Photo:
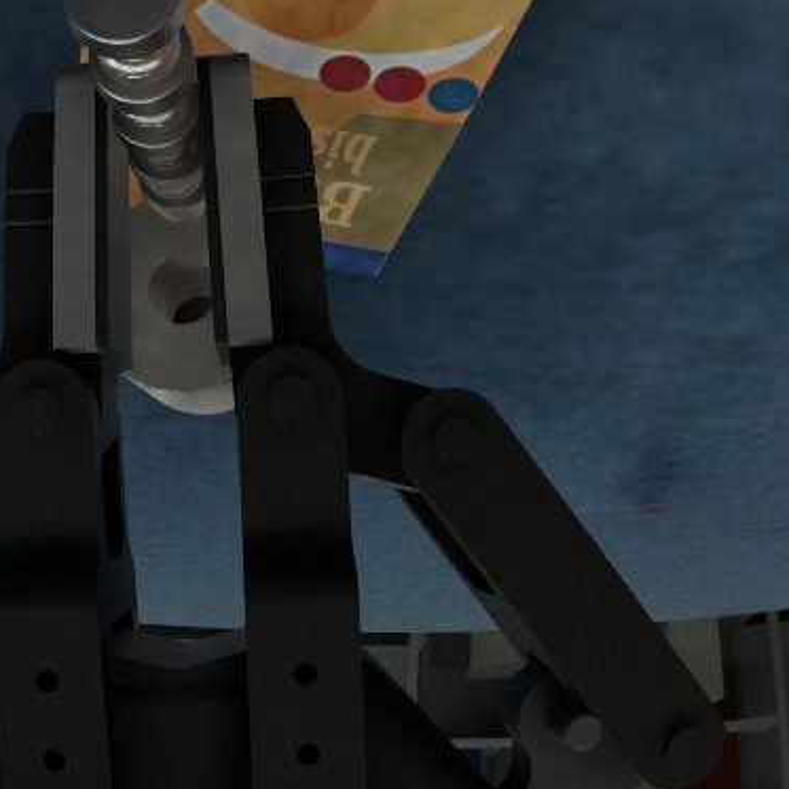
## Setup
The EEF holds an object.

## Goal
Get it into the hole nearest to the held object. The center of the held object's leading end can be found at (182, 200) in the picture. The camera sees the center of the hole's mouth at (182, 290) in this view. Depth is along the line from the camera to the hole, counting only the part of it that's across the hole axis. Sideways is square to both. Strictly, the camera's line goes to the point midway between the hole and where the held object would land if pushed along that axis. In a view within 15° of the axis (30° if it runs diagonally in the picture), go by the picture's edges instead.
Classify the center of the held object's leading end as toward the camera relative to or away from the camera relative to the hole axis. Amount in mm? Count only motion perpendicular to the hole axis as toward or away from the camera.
9.1 mm away

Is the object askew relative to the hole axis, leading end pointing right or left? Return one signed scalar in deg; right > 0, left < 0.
-1

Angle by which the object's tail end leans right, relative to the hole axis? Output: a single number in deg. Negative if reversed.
1

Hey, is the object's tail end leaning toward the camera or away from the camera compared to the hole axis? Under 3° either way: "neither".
Toward

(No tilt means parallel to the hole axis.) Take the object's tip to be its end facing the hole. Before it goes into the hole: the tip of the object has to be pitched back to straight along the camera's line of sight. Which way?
Toward the lens
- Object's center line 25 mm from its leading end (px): (170, 158)
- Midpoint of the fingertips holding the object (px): (160, 134)

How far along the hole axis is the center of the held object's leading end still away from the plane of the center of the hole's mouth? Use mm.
Unclear when looking along the axis: roughly 10 to 30 mm. A side view would settle it.
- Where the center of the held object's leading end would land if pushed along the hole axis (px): (195, 234)
